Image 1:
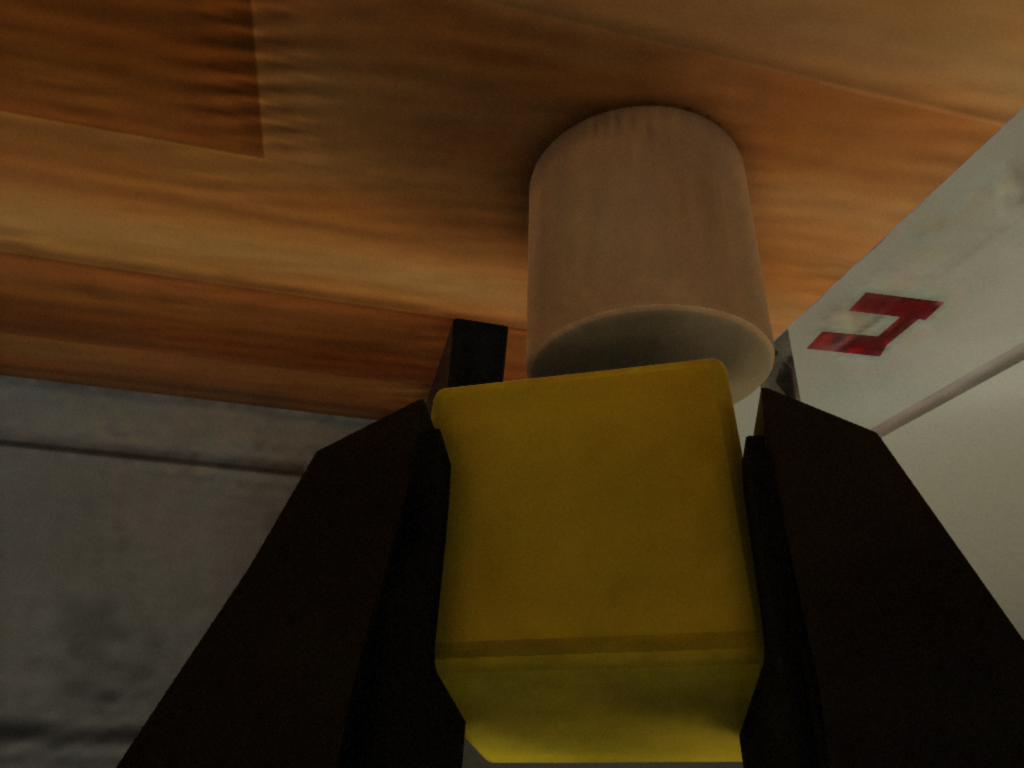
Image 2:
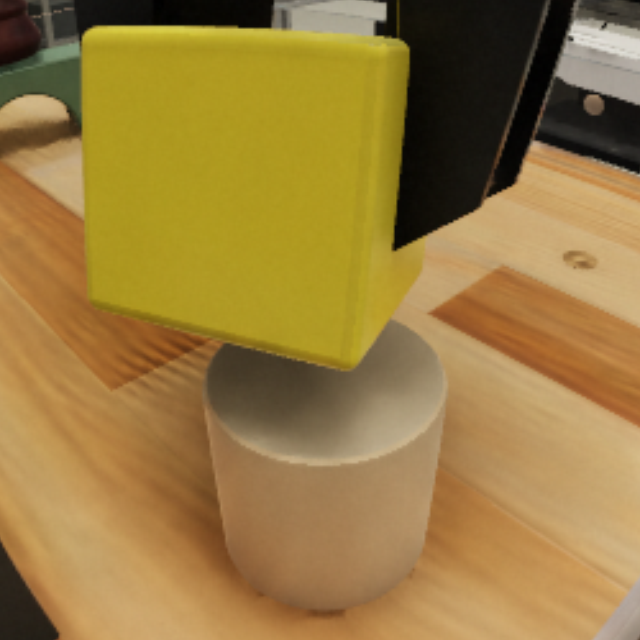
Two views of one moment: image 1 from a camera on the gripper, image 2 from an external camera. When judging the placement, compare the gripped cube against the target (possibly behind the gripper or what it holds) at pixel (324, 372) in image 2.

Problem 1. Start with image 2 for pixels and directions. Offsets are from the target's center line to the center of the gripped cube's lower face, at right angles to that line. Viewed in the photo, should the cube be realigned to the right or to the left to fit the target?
Right
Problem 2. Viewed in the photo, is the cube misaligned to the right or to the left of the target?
Left
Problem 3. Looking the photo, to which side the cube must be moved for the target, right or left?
Right
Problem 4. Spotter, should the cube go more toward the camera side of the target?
Yes
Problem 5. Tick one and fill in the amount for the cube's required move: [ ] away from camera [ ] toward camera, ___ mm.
Toward camera, 3 mm
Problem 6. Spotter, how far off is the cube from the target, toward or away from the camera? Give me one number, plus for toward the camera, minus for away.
-3 mm
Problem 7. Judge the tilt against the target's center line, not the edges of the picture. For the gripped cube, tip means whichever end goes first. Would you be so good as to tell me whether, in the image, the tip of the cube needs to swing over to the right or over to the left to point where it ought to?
It needs to swing 6° over to the right.
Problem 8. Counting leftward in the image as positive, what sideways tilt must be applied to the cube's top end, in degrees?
6°
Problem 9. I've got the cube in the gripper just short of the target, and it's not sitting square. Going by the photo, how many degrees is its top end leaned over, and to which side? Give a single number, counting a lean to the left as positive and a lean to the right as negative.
-6°
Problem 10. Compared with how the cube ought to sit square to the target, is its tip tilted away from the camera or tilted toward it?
Toward it
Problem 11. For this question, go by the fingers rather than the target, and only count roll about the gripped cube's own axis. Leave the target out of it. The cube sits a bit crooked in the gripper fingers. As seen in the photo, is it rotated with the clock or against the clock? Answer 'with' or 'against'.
against
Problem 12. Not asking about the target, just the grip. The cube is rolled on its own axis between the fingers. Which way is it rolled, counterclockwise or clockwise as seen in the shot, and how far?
Counterclockwise, 5°
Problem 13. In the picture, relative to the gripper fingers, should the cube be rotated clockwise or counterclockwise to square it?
It should be rotated clockwise.
